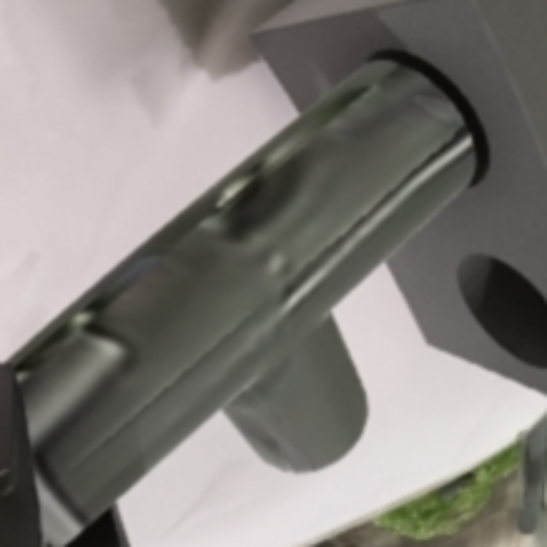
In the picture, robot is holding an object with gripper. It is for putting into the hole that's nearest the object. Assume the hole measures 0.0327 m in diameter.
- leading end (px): (414, 125)
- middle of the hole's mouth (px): (423, 120)
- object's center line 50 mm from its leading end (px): (239, 275)
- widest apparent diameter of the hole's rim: 168 px
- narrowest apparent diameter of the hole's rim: 87 px
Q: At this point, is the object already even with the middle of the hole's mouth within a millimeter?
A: yes
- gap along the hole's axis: 0.04 cm
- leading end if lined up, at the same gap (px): (421, 121)
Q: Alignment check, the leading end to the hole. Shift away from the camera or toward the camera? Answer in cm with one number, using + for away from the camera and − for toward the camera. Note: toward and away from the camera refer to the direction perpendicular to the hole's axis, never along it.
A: -0.33
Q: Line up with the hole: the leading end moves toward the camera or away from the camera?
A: toward
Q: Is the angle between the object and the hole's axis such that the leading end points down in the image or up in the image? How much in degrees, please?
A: 0 degrees
